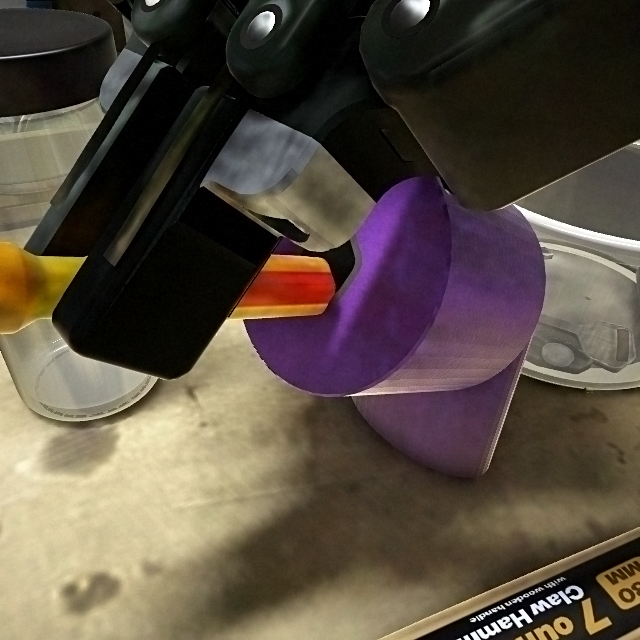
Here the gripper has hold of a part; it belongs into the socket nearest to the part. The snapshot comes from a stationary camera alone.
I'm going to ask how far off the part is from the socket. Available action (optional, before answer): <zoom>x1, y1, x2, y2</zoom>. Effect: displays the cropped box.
<zoom>200, 170, 400, 370</zoom>
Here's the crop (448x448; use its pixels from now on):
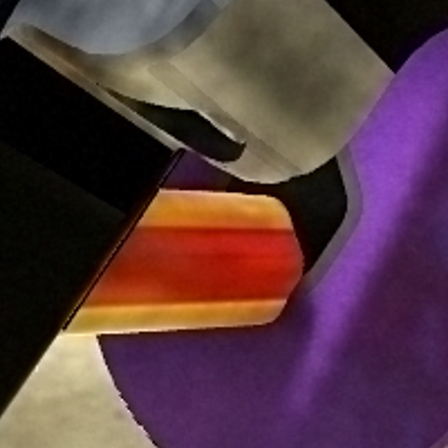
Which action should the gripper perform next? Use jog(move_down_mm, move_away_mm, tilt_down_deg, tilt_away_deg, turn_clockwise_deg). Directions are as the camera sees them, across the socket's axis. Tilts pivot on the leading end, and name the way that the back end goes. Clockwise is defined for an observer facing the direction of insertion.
jog(-5.2, 1.7, -7, -2, 0)
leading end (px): (259,258)
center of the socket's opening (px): (283,202)
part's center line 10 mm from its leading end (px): (175,258)
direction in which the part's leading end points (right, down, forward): [0.68, -0.05, 0.73]
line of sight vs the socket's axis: 41 degrees
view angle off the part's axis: 43 degrees
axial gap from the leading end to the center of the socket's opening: 3.5 mm
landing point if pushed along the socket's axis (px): (285,262)
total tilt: 7 degrees
